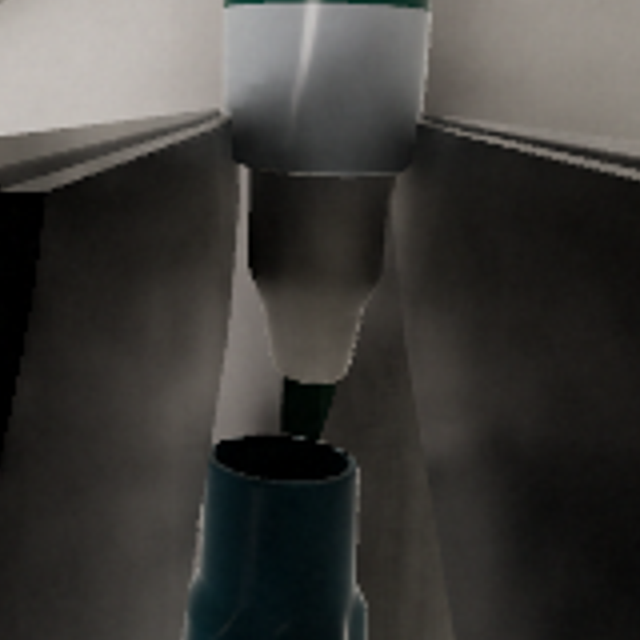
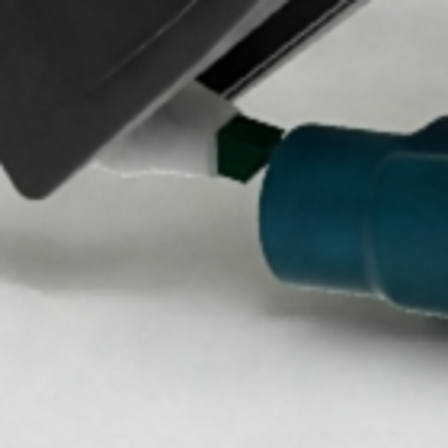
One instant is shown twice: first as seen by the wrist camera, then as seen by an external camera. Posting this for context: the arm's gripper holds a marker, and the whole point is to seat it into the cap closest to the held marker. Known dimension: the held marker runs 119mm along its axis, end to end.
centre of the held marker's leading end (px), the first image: (304, 429)
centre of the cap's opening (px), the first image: (280, 456)
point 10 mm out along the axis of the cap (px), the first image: (285, 344)
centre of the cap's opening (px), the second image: (299, 204)
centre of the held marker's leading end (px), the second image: (276, 154)
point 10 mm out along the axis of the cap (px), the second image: (202, 192)
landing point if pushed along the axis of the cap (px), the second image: (311, 158)
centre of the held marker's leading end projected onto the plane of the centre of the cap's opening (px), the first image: (303, 472)

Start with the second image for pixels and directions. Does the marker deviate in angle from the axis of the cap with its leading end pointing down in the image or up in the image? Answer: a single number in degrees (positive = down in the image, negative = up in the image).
11

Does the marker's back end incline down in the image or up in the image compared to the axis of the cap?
up

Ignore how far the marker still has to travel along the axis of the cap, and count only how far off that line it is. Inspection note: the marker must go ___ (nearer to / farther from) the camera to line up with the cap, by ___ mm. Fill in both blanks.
Nearer to, 1 mm
